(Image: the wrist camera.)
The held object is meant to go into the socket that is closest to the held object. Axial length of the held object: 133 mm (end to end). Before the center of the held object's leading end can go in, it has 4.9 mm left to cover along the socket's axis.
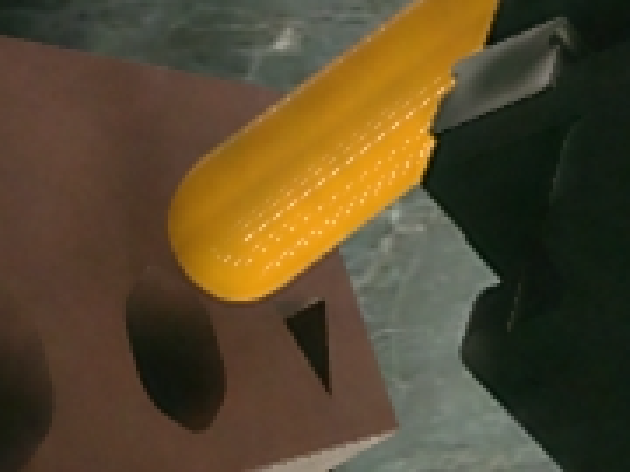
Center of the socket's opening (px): (177, 347)
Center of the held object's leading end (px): (188, 261)
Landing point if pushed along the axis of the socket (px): (151, 282)
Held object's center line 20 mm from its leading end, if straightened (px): (344, 174)
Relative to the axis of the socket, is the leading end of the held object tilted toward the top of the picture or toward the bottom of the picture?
Down
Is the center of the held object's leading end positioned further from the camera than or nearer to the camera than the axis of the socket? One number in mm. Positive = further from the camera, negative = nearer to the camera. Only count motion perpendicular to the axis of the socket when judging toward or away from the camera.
0
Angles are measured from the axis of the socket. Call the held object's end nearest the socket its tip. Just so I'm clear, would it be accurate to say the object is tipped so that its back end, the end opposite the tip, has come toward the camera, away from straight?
No
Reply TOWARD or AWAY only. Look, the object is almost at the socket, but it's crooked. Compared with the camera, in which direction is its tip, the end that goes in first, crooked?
TOWARD
